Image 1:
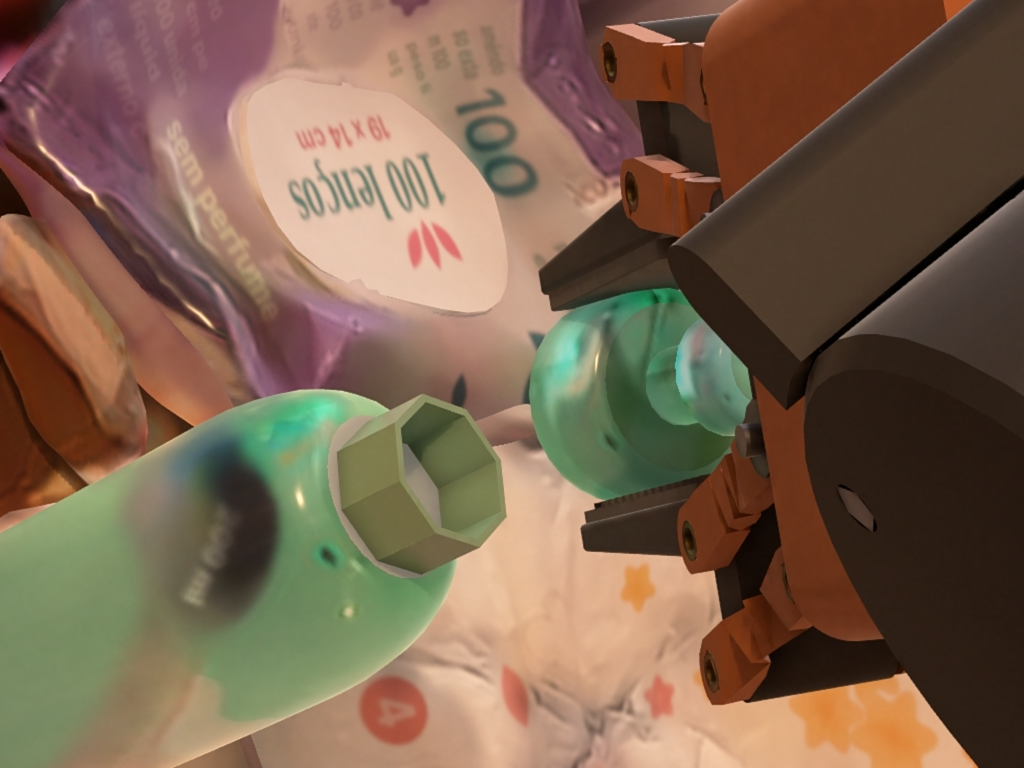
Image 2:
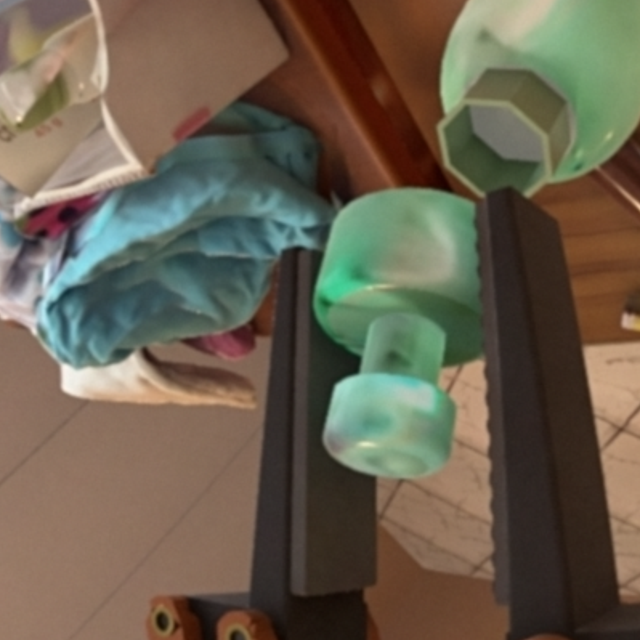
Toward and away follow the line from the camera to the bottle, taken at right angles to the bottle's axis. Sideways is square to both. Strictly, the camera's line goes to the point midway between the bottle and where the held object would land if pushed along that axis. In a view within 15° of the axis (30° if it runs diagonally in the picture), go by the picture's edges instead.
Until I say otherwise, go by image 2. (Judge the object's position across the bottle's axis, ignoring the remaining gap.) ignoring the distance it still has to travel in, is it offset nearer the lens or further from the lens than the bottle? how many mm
nearer the lens, 2.1 mm
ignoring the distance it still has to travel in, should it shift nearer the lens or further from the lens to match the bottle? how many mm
further from the lens, 2.1 mm
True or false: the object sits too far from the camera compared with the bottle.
False
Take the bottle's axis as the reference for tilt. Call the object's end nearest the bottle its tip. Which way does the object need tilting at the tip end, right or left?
Right
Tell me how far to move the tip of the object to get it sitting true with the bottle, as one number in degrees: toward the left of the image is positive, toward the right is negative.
-21.4°
